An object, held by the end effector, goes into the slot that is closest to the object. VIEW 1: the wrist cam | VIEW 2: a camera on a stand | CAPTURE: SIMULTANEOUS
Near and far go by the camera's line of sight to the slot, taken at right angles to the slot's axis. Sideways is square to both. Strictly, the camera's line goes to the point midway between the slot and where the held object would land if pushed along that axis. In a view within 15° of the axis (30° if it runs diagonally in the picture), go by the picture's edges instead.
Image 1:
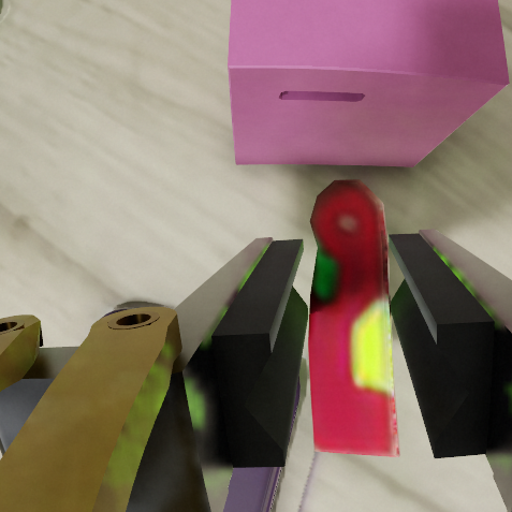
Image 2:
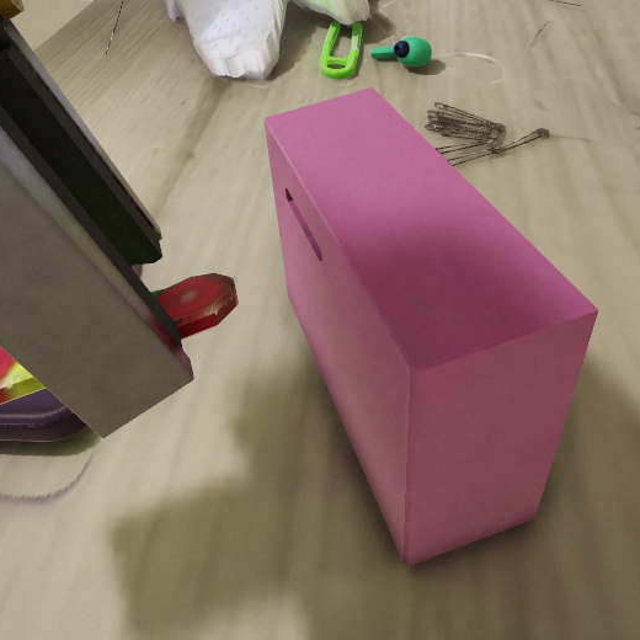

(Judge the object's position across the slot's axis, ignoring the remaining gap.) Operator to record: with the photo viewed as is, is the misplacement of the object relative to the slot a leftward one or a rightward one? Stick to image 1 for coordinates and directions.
Rightward
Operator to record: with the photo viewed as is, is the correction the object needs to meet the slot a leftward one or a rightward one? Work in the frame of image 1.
Leftward
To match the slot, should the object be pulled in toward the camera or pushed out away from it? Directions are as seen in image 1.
Pulled in
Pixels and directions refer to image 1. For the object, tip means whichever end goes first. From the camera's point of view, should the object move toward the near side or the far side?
Toward the near side.
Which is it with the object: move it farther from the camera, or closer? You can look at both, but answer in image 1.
Move it closer to the camera, 8 mm.
